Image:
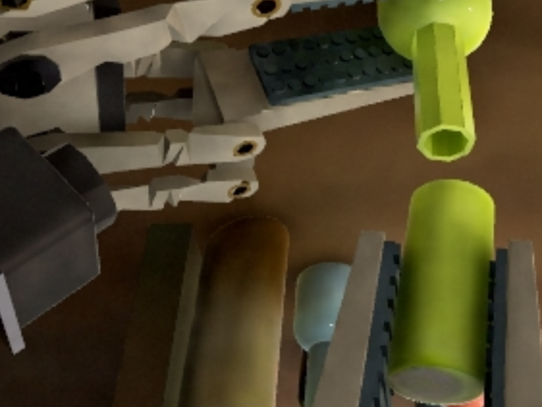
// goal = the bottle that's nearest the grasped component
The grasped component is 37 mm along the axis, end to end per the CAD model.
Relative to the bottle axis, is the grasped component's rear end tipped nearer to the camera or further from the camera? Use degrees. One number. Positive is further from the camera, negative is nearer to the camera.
-0.9
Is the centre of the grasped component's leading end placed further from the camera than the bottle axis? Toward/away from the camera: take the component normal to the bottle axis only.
no
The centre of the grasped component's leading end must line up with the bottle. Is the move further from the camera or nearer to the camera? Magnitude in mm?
further, 3.4 mm
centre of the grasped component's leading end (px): (452, 202)
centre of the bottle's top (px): (445, 143)
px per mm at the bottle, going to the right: 4.6
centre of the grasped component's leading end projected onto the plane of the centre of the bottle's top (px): (446, 133)
